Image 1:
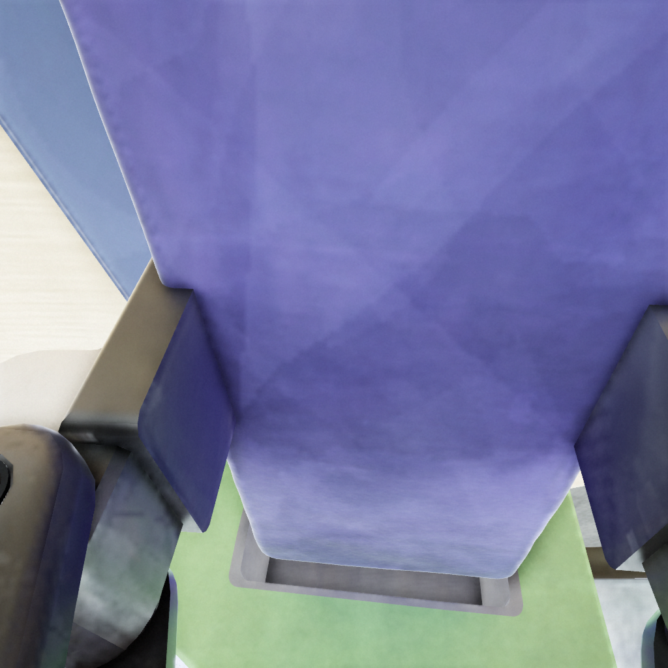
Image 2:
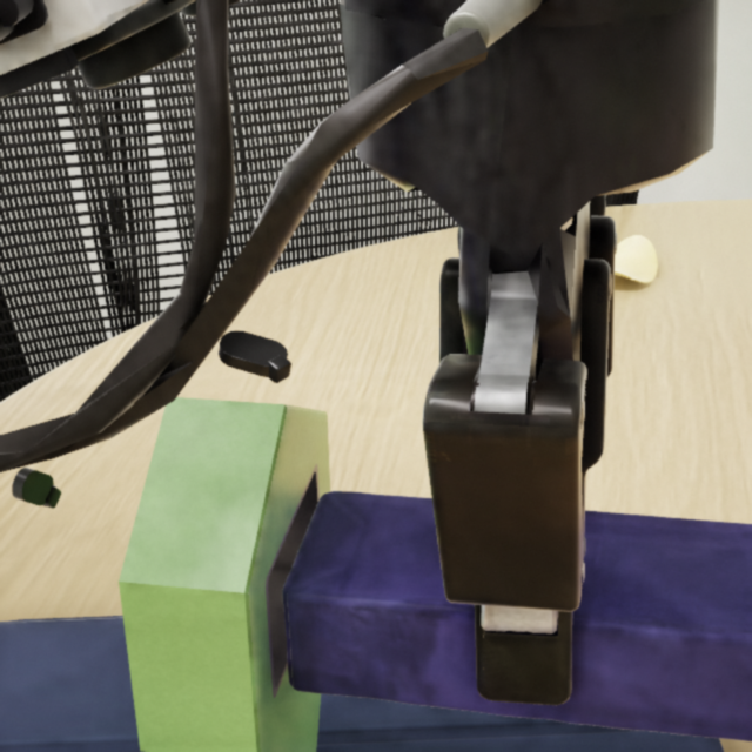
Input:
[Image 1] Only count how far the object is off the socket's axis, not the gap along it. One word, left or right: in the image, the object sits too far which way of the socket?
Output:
right
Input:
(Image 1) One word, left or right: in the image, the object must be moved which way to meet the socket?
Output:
left
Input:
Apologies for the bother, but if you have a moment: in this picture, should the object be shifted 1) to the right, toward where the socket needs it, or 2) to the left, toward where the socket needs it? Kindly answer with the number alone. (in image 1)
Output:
2
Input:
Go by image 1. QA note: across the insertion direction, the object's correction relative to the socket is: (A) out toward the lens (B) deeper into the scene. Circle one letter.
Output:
A
